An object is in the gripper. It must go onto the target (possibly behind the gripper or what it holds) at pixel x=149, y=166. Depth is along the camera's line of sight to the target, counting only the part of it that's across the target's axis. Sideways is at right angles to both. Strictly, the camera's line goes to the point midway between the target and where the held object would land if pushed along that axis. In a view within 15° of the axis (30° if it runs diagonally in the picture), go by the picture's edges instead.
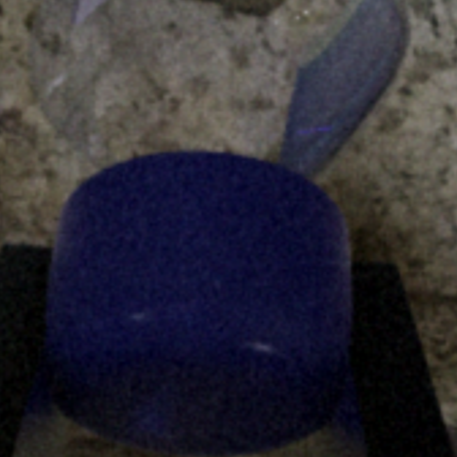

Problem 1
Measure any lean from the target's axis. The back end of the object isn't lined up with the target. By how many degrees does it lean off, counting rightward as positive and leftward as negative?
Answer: +15°
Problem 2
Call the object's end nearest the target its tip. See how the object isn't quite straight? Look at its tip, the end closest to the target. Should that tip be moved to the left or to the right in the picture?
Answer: Right
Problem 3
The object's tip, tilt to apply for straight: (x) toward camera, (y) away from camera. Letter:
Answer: y
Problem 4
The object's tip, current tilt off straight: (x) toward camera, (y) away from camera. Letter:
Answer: x
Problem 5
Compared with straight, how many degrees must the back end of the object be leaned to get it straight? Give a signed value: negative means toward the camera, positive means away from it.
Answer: -21°
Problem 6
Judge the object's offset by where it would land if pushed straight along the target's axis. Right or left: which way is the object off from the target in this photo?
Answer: It's off to the right.
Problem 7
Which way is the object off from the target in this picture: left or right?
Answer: right
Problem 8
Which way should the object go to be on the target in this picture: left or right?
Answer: left
